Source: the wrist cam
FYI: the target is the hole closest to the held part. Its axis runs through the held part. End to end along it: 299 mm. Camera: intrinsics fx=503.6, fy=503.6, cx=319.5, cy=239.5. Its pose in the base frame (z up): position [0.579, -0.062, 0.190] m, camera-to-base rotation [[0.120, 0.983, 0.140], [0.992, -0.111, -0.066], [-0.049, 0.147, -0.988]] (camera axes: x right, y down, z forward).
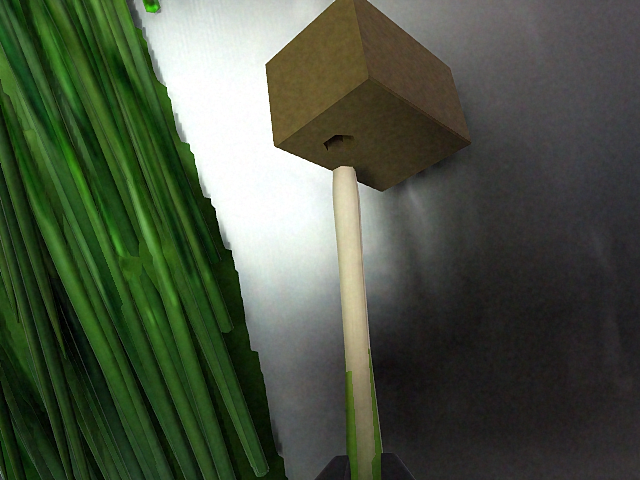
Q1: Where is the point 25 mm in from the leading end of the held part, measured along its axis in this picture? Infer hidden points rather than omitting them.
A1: (350, 260)
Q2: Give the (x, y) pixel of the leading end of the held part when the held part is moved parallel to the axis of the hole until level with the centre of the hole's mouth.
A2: (340, 143)
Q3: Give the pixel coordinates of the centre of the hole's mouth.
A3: (340, 143)
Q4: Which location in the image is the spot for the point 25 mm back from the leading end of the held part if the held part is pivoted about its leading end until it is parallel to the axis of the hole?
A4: (358, 257)
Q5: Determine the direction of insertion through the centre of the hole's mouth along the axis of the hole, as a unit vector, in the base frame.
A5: [-0.86, -0.05, -0.51]
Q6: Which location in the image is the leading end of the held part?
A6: (343, 166)
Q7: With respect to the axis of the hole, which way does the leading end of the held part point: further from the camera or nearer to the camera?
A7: nearer
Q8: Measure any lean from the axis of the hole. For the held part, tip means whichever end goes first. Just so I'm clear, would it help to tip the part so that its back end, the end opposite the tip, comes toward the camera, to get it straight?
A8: Yes
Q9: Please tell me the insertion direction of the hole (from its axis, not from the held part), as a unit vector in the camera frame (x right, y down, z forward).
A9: [-0.12, -0.91, 0.39]
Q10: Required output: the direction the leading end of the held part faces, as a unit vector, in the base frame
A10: [-0.89, 0.03, -0.45]
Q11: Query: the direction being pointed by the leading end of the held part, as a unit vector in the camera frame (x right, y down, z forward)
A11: [-0.05, -0.95, 0.32]
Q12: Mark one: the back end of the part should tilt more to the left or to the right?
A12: right
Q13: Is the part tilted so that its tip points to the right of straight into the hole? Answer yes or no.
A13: yes
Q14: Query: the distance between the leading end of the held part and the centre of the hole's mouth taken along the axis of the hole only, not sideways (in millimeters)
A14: 7.1
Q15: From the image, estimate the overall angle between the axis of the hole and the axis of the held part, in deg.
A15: 6
